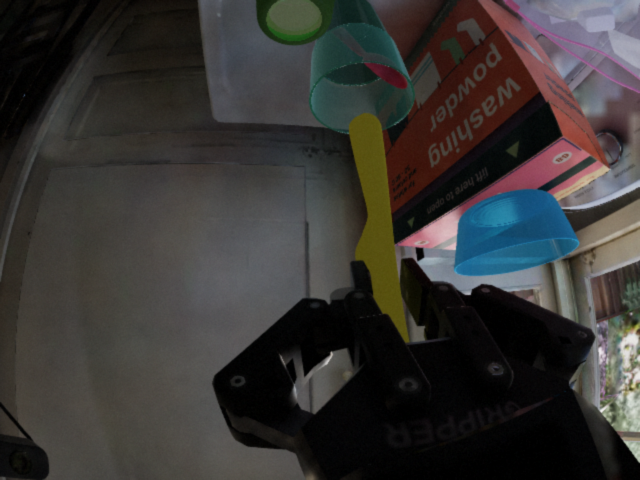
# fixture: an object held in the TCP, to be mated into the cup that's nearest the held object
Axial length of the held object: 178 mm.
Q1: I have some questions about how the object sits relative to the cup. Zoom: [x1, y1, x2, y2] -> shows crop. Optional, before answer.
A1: [230, 0, 450, 220]
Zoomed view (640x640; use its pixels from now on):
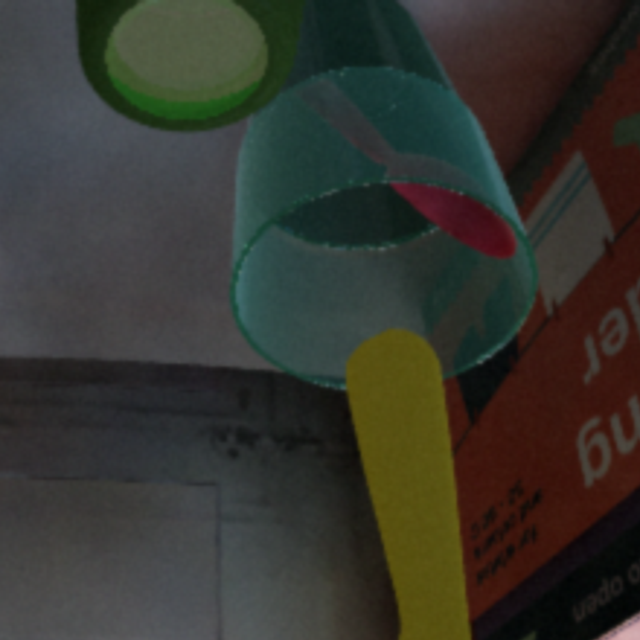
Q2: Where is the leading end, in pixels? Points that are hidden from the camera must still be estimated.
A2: (391, 331)
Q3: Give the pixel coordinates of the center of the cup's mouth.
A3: (385, 295)
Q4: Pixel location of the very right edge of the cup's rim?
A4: (531, 279)
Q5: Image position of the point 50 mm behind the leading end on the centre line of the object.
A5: (412, 473)
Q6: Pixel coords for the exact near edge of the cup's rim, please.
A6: (365, 182)
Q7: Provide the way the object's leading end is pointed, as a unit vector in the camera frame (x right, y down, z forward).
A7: [-0.02, -0.91, 0.41]
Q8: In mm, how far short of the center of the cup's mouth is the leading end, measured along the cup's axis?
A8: 14.3 mm
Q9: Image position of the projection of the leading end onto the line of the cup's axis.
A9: (391, 331)
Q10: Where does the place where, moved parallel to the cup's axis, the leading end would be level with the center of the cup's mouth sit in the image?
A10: (385, 295)
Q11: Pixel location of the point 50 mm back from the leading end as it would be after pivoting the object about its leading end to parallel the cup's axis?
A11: (414, 482)
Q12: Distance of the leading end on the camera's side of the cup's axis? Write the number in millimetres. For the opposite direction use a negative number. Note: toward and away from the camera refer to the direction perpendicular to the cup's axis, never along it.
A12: +0.1
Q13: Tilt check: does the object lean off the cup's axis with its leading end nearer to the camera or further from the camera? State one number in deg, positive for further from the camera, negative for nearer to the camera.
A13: +4
